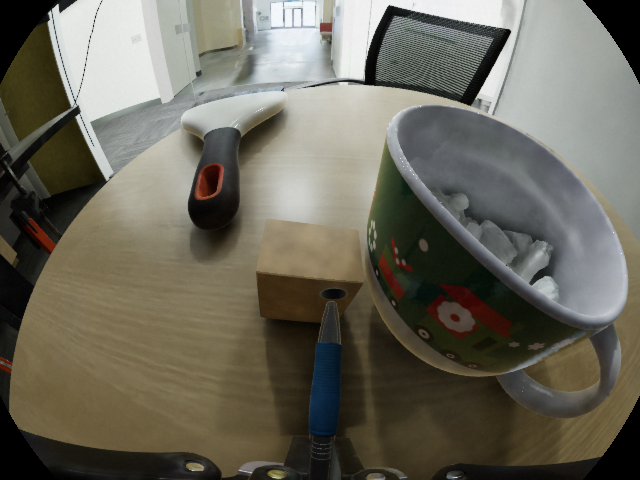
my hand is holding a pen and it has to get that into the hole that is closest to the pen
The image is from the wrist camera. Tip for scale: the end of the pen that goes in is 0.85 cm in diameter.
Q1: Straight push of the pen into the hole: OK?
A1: Not yet. Tilt the pen's tail end 5 degrees right and 11 degrees closer to the camera, pivoting on its leading end. Move the pen 1 mm right and 4 mm closer to the camera. Then push it straight in.
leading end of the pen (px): (331, 302)
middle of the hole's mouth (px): (333, 294)
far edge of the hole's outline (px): (333, 299)
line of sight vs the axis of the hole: 64 degrees
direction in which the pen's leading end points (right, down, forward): [0.08, -0.88, 0.47]
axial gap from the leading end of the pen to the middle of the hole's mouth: 2 mm
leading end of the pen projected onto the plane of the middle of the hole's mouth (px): (331, 298)
